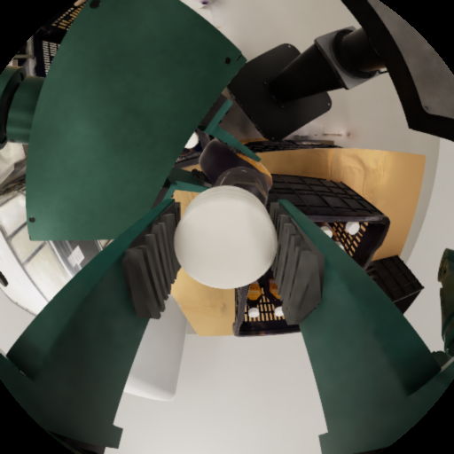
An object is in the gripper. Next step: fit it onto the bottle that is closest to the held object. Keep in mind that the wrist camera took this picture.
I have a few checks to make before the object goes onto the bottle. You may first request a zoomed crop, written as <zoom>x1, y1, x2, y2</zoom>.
<zoom>150, 110, 330, 290</zoom>
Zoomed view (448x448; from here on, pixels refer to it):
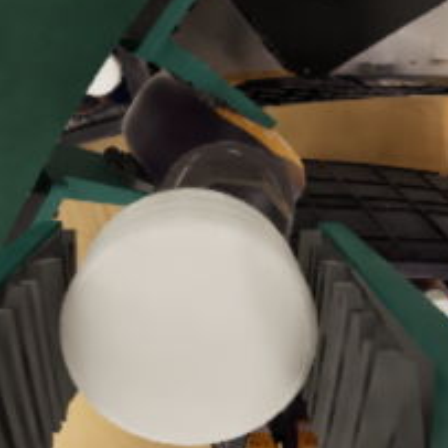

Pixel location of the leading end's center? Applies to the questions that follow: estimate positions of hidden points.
[189, 293]

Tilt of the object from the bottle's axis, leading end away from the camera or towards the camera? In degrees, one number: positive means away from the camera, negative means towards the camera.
+7

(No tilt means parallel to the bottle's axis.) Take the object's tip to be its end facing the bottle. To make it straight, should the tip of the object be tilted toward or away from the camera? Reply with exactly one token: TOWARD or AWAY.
TOWARD

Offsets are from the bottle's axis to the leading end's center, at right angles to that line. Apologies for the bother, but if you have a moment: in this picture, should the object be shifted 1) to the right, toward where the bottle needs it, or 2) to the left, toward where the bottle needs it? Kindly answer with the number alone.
1

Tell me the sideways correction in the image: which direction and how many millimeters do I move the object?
Right, 9 mm

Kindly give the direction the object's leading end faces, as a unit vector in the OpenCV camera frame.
[0.00, -0.40, 0.92]

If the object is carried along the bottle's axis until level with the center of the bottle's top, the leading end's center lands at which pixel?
[192, 215]

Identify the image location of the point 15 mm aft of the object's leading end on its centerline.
[188, 336]

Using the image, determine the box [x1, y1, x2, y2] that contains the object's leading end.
[83, 187, 295, 382]

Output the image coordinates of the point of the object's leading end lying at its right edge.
[295, 286]

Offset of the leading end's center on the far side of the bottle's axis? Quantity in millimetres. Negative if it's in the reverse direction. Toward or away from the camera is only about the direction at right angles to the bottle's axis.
-6

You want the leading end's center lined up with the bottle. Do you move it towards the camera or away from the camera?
Away

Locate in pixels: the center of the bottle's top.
[231, 236]

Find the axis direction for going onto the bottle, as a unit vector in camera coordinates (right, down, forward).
[0.01, -0.51, 0.86]
